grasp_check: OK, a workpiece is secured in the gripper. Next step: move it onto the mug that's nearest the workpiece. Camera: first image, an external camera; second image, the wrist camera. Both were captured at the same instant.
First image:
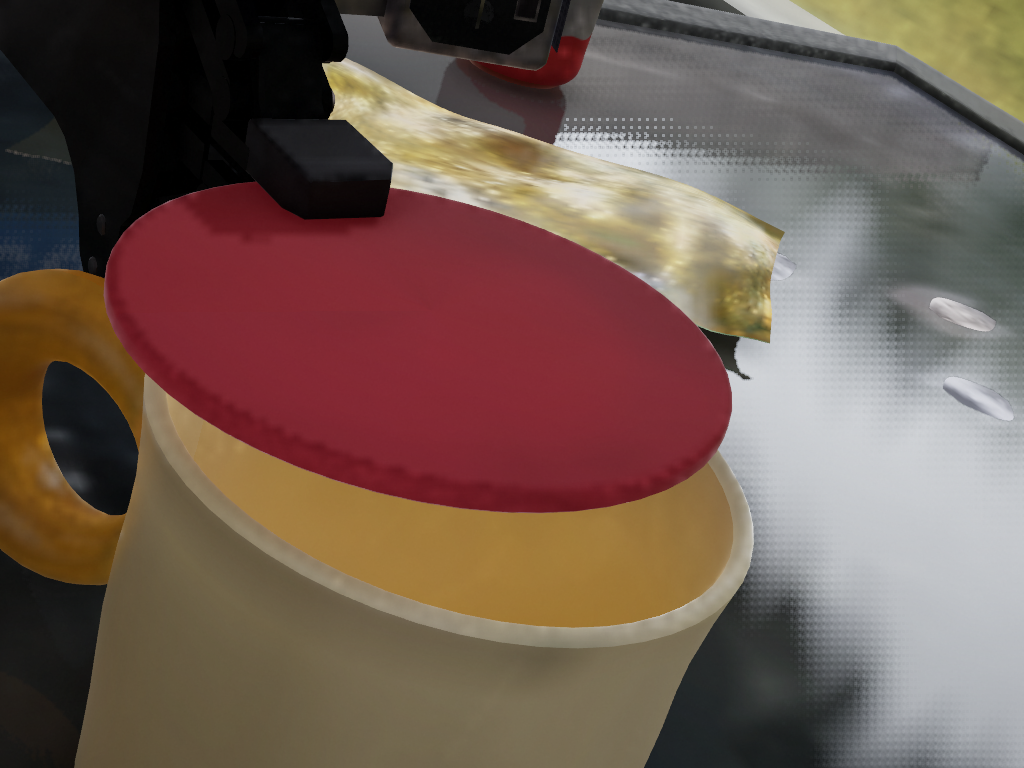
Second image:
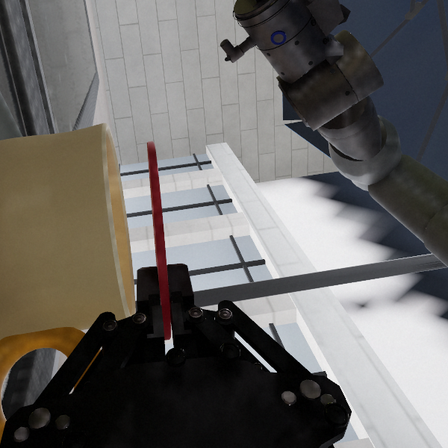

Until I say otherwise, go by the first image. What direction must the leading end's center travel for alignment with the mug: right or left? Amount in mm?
Right, 10 mm
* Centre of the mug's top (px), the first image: (462,429)
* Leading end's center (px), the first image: (425,331)
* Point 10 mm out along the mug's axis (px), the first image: (482,372)
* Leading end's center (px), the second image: (154,237)
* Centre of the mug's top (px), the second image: (122,221)
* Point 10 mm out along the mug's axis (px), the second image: (143,218)
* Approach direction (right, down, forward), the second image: [-0.99, 0.14, -0.07]
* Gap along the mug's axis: 14 mm
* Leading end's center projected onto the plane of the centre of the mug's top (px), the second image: (124,241)
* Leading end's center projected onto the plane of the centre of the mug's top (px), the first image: (399,412)
